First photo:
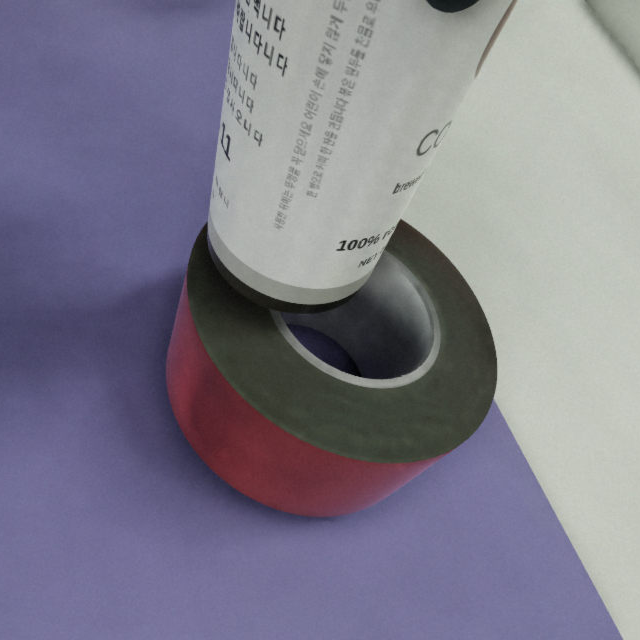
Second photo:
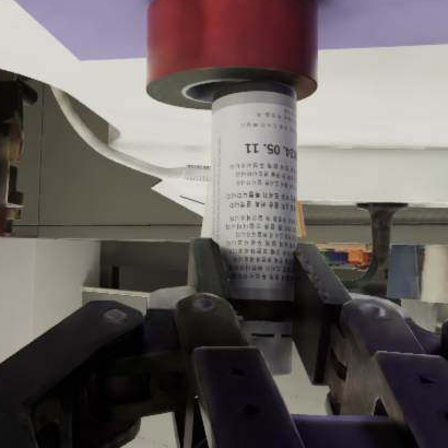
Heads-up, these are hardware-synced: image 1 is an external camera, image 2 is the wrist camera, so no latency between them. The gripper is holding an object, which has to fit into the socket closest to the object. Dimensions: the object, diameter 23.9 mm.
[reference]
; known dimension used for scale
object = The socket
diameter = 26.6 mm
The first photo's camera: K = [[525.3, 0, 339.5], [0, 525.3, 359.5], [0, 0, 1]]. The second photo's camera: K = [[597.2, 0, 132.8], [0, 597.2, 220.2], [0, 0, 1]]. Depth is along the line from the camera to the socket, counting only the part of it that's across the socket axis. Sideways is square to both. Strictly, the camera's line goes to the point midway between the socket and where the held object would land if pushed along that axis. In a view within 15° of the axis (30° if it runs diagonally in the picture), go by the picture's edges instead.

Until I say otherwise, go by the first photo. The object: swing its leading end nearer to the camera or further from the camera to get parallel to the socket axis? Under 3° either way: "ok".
Nearer
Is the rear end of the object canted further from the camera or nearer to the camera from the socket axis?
Nearer
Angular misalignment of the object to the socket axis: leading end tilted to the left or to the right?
Right
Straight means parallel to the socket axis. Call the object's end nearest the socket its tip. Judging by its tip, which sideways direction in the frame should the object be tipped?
Left
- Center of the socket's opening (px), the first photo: [358, 302]
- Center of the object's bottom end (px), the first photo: [289, 253]
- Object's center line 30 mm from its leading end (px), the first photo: [354, 52]
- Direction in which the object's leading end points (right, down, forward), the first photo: [-0.30, 0.50, 0.81]
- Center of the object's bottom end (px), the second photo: [253, 93]
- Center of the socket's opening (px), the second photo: [230, 92]
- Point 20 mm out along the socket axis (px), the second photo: [228, 157]
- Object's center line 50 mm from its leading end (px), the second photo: [252, 267]
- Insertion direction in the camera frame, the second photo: [0.03, -1.00, 0.04]
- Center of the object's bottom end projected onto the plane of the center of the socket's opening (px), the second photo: [254, 82]
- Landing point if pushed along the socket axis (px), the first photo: [282, 266]
